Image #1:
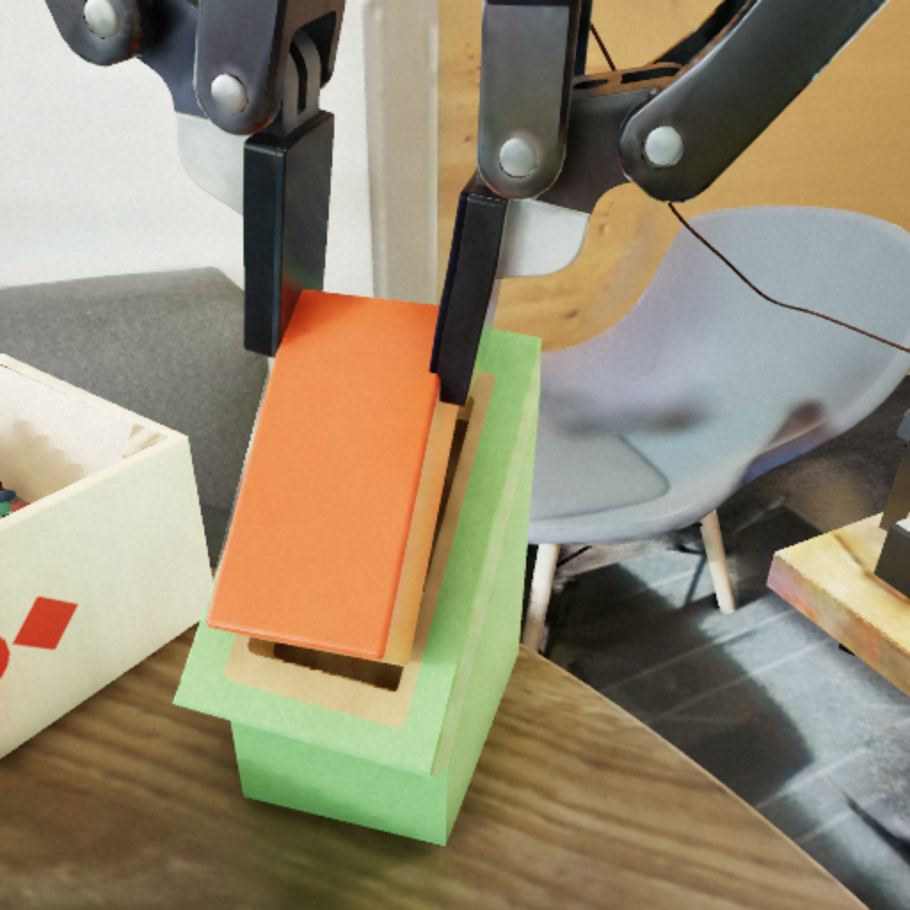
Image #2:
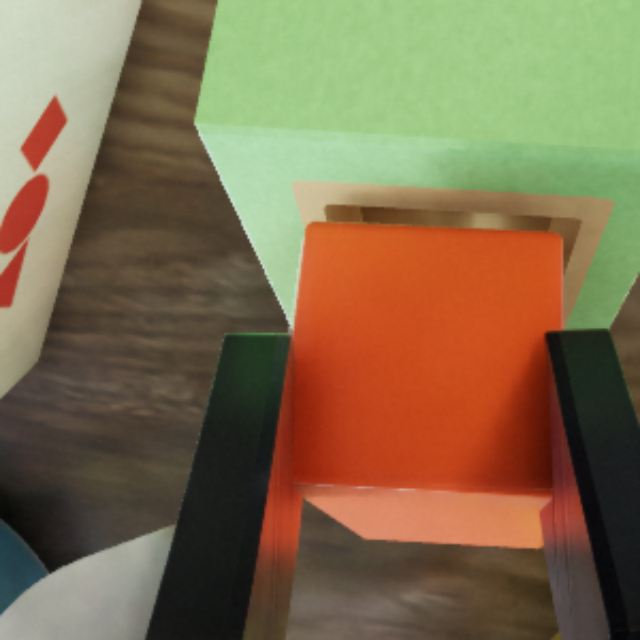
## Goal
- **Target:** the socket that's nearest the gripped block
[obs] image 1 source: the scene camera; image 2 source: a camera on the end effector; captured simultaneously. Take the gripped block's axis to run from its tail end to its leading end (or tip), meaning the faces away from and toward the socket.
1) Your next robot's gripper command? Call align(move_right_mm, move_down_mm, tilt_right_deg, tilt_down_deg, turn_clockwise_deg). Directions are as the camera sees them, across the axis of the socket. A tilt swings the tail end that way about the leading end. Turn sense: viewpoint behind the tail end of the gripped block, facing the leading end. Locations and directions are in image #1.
align(-0.9, 3.5, 1, 0, 4)
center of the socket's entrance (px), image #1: (364, 520)
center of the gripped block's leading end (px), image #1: (366, 499)
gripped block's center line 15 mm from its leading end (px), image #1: (349, 479)
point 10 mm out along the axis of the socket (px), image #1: (354, 508)
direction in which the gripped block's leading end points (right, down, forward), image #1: [0.11, 0.29, 0.95]
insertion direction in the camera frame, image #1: [0.09, 0.29, 0.95]
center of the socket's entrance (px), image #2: (450, 298)
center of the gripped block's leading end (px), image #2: (450, 309)
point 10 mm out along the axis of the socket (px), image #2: (446, 364)
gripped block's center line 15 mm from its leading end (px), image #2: (441, 414)
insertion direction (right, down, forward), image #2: [0.03, -0.91, 0.40]
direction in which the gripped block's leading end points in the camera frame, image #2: [0.05, -0.92, 0.40]
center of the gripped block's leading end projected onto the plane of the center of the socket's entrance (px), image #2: (451, 289)
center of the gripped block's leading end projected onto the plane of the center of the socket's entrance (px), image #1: (369, 503)
